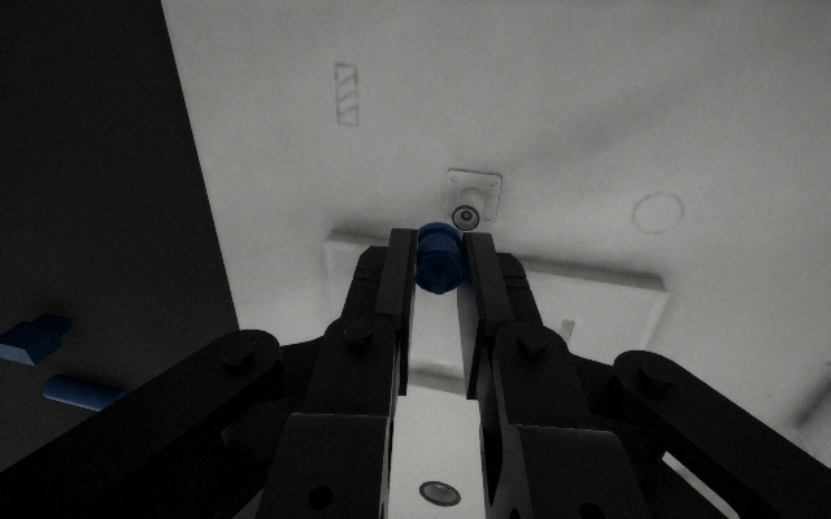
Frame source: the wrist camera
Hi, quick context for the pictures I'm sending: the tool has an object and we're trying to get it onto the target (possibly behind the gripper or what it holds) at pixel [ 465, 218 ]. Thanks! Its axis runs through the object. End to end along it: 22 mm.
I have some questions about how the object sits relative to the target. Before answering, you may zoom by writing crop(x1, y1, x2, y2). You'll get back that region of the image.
crop(380, 180, 510, 310)
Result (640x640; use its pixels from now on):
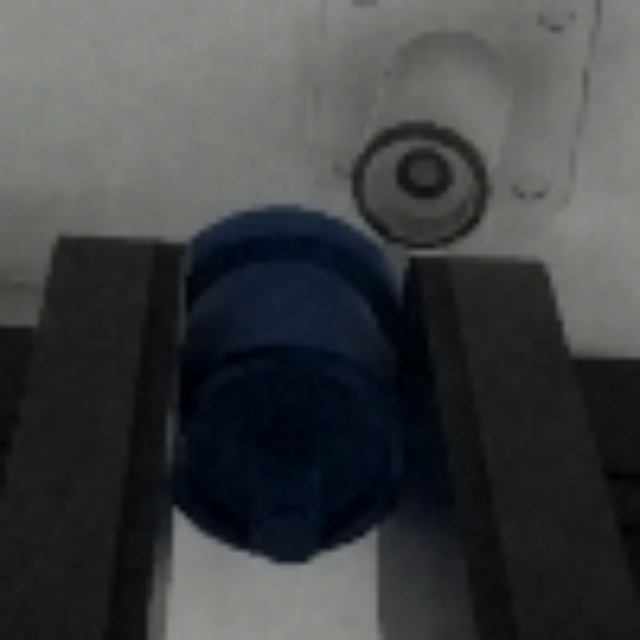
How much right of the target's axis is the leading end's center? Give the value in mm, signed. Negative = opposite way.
-5.5
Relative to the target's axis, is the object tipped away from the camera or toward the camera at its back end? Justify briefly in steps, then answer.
If it were straight, the object would be seen about 31° from end-on
It's seen about 29° from end-on
Its back end leans 31 - 29 = 2° toward the camera, so its leading end points away from the camera
So: toward
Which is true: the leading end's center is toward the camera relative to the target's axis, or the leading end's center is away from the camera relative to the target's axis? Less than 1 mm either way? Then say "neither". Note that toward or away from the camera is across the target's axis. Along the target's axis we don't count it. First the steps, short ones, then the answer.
Leading end at [280, 314], target at [419, 190]
Gap along the axis ≈ 9.7 mm
Pushed straight on, it lands at [308, 237]
Its miss has a component of 79.1 px away from the camera
Scale that way ≈ 14.58 px/mm
Offset = 79.1 / 14.58 = 5.4 mm
So: away
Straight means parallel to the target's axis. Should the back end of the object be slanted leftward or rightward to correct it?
It should be slanted leftward.
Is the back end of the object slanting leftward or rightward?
It slants rightward.
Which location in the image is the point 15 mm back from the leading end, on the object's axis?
[282, 455]
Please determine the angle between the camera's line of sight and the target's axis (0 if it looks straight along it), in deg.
27
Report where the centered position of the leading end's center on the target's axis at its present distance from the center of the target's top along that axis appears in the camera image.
[398, 265]
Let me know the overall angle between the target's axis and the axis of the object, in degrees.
11
